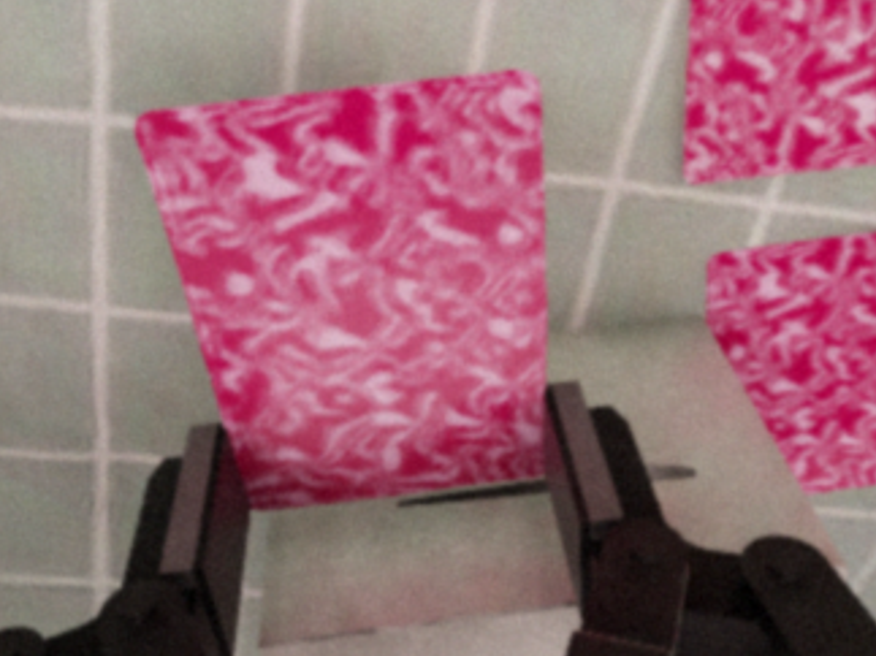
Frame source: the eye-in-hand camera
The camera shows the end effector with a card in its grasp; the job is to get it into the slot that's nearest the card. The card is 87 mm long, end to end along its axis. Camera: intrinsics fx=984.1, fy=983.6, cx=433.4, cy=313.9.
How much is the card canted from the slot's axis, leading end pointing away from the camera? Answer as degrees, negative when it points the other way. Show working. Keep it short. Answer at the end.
If it were straight, the card would be seen about 46° from end-on
It's seen about 39° from end-on
Its tail end leans 46 - 39 = 7° towards the camera, so its leading end points away from the camera
So: 7

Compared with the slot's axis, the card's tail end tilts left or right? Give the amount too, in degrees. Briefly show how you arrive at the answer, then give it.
Leading end at (399, 495)
50 mm back along its center line: (369, 296)
If it were straight, that would be at (364, 274)
The difference has a component of 4.8 px right
At about 6.17 px/mm, that's 4.8 / 6.17 = 0.8 mm
Its tail end leans asin(0.8 / 50) = 1° that way, so its leading end points left
So: 1 degree right

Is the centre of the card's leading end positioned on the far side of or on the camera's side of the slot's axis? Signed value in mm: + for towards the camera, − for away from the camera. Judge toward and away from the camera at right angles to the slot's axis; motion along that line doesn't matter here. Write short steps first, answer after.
Leading end at (399, 495), slot at (545, 483)
Gap along the axis ≈ 11.7 mm
Pushed straight in, it lands at (406, 538)
Its miss has a component of 41.2 px towards the camera
Scale that way ≈ 3.54 px/mm
Offset = 41.2 / 3.54 = 11.6 mm
So: 11.6

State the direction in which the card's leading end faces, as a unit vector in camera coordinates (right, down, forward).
[0.07, 0.75, 0.65]

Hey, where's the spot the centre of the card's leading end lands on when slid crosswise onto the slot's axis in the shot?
(543, 441)
